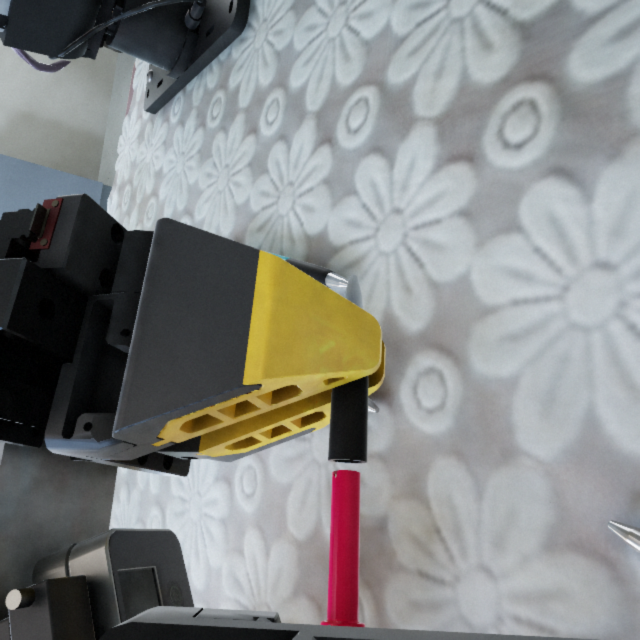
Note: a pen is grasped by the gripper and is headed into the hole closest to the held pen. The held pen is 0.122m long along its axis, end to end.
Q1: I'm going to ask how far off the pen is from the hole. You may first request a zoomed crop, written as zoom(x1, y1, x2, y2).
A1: zoom(280, 430, 410, 560)
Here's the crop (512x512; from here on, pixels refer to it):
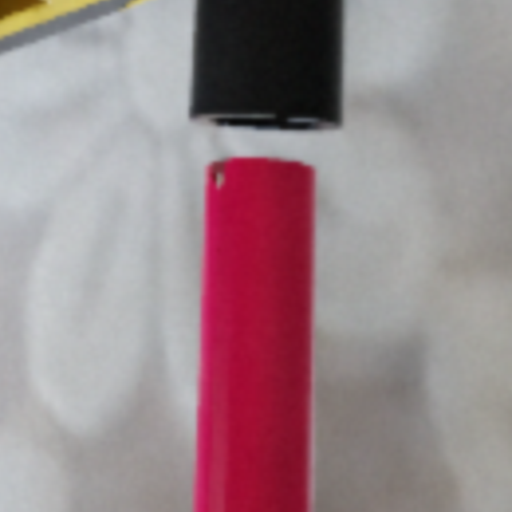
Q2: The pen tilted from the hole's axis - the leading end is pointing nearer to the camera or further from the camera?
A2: further
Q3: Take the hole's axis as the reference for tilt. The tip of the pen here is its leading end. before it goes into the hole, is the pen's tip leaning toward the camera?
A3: no
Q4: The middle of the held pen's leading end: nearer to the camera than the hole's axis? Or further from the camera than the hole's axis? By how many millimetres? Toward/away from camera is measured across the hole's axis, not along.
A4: Unclear from this view: probably between 5.0 mm nearer and 7.0 mm further. I'd look again from closer, or from another side.
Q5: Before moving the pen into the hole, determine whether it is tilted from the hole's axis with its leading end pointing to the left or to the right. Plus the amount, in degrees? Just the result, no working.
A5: left, 1°
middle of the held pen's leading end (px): (261, 169)
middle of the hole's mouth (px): (265, 123)
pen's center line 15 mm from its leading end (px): (256, 404)
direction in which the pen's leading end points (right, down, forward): [0.05, -0.89, 0.46]
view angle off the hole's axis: 84°
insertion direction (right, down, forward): [0.05, -0.94, 0.35]
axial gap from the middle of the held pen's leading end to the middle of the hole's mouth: 3.1 mm
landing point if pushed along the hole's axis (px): (263, 123)
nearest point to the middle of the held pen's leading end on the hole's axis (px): (264, 169)
